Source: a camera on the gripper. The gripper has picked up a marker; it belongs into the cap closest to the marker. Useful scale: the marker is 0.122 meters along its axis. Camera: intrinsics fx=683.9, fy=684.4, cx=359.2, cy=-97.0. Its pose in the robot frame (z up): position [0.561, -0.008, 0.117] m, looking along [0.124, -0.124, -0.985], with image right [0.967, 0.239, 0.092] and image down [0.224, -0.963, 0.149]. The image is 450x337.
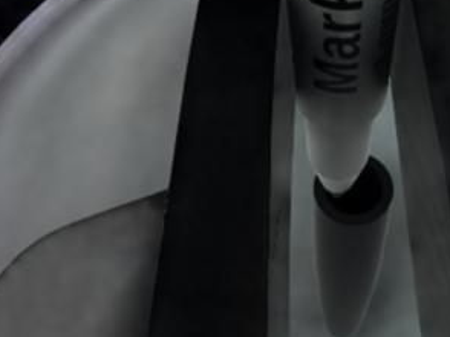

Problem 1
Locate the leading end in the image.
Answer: (337, 193)

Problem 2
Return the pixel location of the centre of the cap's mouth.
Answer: (353, 187)

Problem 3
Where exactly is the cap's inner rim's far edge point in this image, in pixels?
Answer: (355, 161)

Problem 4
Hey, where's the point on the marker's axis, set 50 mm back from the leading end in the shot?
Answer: (342, 15)

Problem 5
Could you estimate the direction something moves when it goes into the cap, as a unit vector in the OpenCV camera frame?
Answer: [-0.05, 0.81, 0.59]

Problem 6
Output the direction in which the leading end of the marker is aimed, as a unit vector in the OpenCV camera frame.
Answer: [-0.04, 0.67, 0.74]

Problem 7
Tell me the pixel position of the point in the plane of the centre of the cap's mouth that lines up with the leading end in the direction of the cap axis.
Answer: (336, 207)

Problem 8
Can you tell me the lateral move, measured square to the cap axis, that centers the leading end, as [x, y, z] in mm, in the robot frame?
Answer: [2.5, 2.1, -2.9]

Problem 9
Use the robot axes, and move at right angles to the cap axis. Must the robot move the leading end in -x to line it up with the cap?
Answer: no

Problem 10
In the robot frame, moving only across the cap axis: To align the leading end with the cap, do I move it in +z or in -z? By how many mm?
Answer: -z, 2.9 mm

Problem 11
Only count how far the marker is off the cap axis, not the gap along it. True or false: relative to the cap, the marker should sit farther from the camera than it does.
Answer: True

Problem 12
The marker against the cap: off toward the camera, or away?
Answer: toward the camera

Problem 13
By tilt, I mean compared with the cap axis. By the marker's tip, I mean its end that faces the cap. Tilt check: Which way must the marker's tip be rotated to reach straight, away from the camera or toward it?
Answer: The tip must be rotated 12° toward the camera.

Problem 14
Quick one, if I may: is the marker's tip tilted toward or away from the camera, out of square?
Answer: Away

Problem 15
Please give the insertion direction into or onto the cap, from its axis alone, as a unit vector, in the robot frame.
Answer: [0.20, -0.86, -0.46]
